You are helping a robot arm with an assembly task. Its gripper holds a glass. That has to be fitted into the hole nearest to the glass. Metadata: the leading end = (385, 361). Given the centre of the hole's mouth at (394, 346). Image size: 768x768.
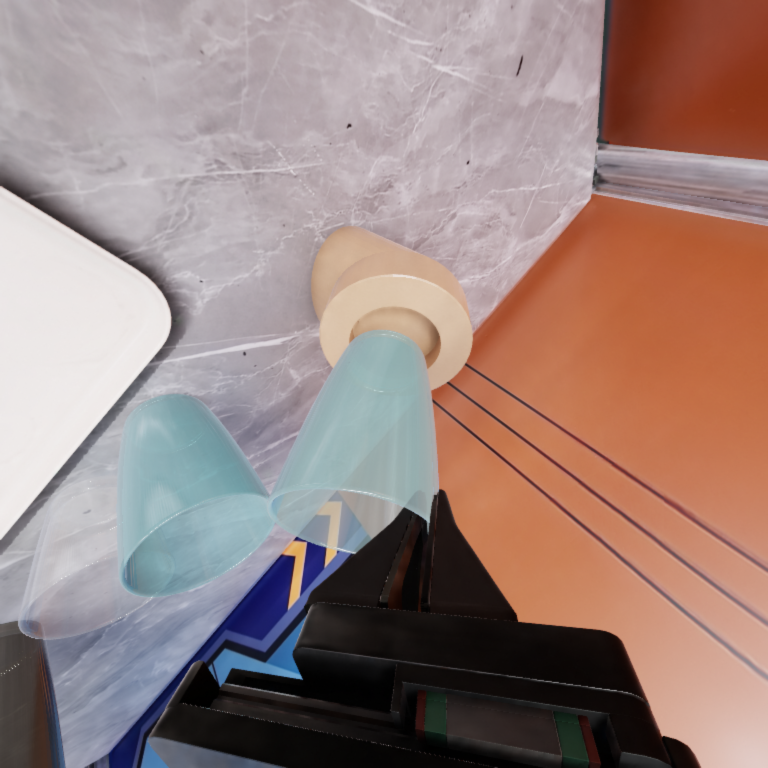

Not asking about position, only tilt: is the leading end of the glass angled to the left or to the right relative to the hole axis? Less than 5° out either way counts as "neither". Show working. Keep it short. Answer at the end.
Leading end at (385, 361)
50 mm back along its center line: (374, 417)
If it were straight, that would be at (378, 417)
The difference has a component of 4.8 px to the left
At about 1.68 px/mm, that's 4.8 / 1.68 = 2.9 mm
Its back end leans asin(2.9 / 50) = 3° that way, so its leading end points to the right
Answer: neither
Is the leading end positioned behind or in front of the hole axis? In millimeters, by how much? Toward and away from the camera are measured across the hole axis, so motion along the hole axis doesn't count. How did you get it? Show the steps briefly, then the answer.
Leading end at (385, 361), hole at (394, 346)
Gap along the axis ≈ 9.4 mm
Pushed straight in, it lands at (386, 352)
Its miss has a component of 7.3 px away from the viewer
Scale that way ≈ 1.08 px/mm
Offset = 7.3 / 1.08 = 6.8 mm
Answer: Behind, 6.8 mm
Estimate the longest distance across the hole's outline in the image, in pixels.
92 px
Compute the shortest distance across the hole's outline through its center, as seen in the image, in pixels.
72 px
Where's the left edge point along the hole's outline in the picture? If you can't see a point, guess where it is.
(349, 341)
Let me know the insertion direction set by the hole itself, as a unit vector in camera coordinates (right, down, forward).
[0.08, -0.72, 0.69]
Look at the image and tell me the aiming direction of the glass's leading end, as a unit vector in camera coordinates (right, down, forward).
[0.14, -0.72, 0.68]
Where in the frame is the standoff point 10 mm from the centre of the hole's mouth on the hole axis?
(393, 355)
